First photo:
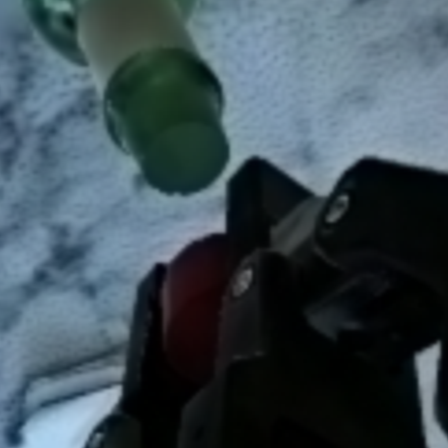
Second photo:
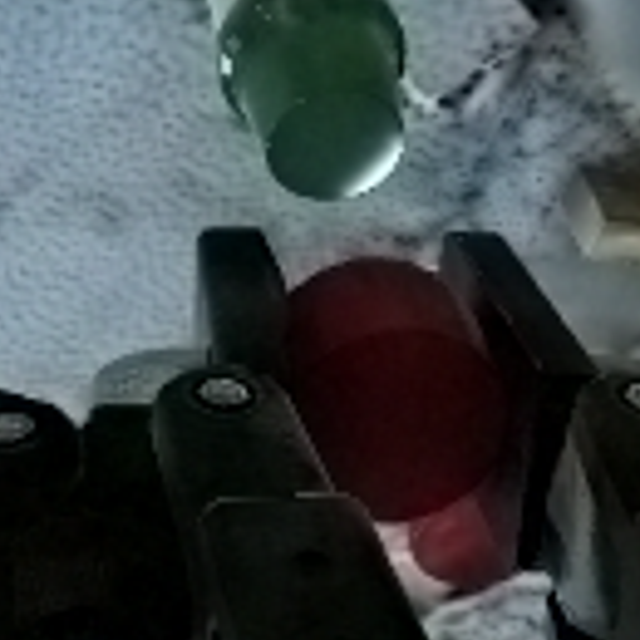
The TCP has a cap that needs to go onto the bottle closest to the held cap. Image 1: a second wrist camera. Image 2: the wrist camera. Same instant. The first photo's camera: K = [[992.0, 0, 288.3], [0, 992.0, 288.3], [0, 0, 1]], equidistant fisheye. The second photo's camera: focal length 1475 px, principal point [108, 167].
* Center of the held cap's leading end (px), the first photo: [231, 286]
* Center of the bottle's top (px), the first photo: [186, 160]
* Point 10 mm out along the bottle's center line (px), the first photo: [198, 190]
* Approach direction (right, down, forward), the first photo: [-0.31, -0.66, 0.68]
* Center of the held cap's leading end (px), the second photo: [367, 350]
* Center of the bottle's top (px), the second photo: [335, 147]
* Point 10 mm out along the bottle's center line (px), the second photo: [349, 198]
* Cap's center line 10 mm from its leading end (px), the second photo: [383, 403]
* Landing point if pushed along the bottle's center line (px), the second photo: [317, 154]
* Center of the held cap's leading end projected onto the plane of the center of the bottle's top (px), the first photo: [183, 170]

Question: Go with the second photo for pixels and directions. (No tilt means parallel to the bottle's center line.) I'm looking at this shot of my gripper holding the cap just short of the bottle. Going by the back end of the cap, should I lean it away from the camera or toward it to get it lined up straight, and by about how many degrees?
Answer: Away from the camera, 13°

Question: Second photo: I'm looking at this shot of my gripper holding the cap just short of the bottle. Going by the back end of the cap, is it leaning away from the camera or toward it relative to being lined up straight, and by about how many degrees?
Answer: Toward the camera, 13°
